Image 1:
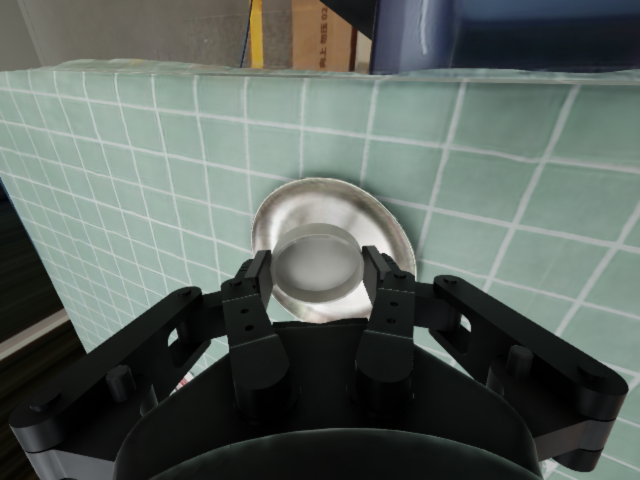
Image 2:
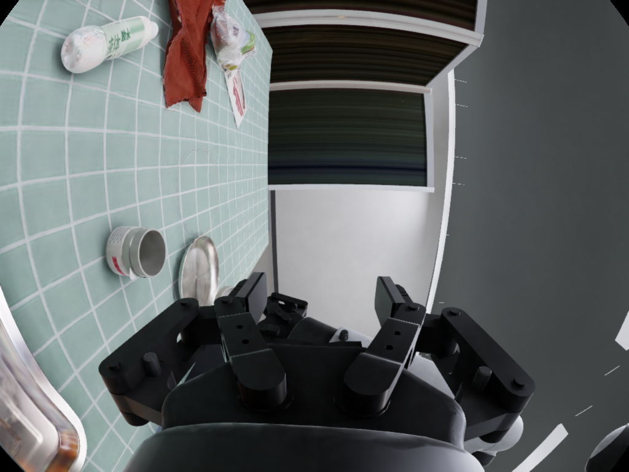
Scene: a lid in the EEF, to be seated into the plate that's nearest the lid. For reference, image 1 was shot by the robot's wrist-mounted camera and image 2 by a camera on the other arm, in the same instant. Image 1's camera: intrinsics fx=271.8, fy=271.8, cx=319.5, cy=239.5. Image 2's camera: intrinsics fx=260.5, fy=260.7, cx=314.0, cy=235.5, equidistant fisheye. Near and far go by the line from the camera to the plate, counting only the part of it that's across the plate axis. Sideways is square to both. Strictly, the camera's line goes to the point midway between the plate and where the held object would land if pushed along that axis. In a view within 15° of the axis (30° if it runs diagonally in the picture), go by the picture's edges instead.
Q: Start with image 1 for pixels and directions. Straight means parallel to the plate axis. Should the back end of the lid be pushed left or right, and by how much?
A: Left, 28°
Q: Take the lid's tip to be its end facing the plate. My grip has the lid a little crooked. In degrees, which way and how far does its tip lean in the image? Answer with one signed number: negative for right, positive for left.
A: 28°
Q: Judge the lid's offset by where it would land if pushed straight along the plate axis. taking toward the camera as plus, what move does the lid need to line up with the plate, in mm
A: -33 mm
